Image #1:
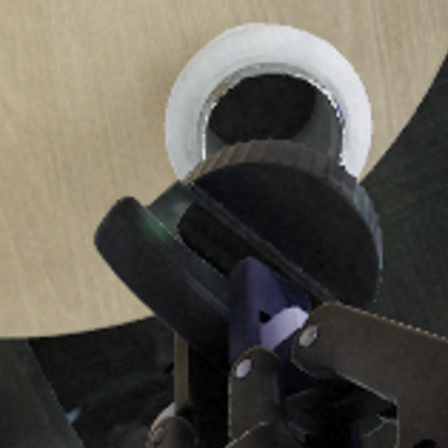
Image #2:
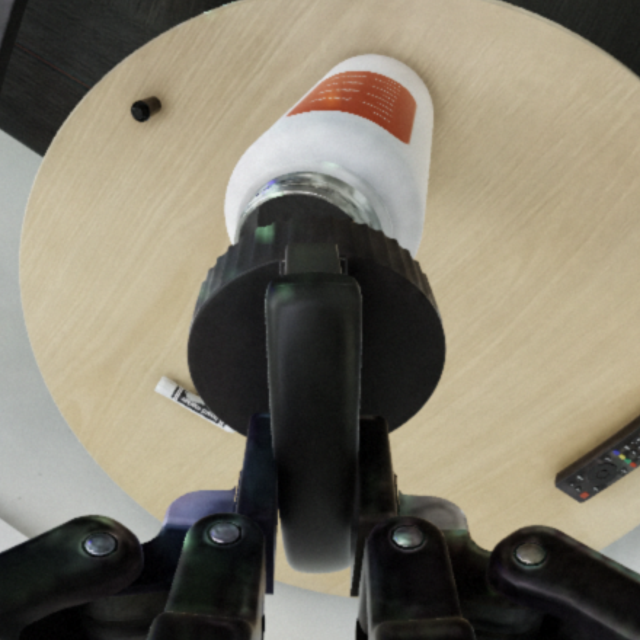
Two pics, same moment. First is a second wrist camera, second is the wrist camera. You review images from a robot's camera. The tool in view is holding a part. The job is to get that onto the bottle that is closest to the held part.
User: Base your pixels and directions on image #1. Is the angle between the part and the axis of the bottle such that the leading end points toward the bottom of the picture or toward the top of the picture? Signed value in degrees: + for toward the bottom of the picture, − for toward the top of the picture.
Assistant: -9.5

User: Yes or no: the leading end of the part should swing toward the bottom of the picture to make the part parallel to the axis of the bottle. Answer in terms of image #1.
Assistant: Yes

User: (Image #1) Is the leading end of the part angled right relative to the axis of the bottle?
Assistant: Yes

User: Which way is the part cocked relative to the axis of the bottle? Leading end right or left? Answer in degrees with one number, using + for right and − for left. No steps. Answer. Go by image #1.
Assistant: +9.3

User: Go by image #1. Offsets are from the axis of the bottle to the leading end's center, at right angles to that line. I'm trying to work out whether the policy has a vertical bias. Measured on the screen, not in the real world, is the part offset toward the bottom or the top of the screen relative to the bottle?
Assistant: Bottom

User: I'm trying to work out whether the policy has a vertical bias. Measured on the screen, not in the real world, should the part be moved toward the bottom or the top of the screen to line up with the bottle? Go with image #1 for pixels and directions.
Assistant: Top

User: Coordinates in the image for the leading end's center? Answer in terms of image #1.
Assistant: (272, 240)

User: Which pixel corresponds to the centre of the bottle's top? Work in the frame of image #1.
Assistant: (273, 142)

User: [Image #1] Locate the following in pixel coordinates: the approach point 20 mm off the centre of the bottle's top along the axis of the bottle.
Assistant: (276, 150)

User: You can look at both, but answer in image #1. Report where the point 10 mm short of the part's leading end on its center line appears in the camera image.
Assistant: (268, 254)

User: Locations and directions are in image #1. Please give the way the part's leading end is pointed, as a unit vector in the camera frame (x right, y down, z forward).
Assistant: [0.10, -0.19, 0.98]

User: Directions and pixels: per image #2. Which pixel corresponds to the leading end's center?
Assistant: (315, 321)

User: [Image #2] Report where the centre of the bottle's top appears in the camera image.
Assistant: (301, 257)

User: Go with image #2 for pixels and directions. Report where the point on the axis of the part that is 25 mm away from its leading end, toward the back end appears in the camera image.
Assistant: (315, 376)

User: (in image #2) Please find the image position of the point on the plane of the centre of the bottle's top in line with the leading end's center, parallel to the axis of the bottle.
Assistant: (350, 233)

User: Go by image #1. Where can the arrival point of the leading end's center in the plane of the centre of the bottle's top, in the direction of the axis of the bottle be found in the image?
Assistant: (264, 198)
